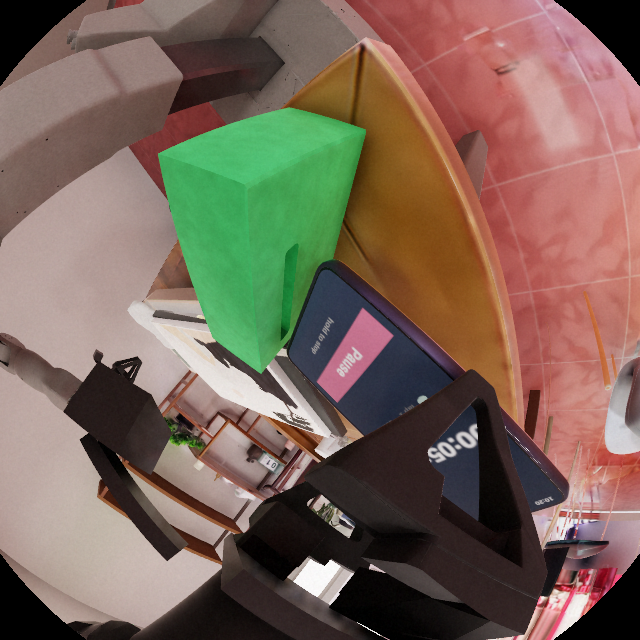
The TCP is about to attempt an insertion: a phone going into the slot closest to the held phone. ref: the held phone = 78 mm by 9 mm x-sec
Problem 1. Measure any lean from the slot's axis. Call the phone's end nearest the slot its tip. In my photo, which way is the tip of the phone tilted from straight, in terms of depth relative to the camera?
Away from the camera

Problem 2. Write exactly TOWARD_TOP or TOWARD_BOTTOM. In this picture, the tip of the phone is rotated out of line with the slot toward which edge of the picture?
TOWARD_TOP

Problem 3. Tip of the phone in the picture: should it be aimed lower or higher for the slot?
lower

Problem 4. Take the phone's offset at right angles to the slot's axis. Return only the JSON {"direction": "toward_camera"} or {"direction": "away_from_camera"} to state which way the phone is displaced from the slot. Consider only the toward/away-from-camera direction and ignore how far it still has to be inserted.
{"direction": "away_from_camera"}

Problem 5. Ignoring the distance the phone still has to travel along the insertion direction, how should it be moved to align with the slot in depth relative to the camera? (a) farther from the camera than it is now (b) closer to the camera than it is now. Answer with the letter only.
b

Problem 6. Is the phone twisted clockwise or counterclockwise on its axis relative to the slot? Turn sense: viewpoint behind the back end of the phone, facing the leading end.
Clockwise

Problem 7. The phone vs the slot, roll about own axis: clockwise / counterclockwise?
Clockwise
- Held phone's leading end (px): [303, 311]
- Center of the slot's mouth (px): [287, 301]
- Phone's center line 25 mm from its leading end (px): [336, 343]
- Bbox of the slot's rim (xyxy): [280, 243, 297, 340]
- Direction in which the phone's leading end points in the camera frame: [-0.69, -0.66, 0.30]
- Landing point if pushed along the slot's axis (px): [288, 302]
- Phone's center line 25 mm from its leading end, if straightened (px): [343, 336]
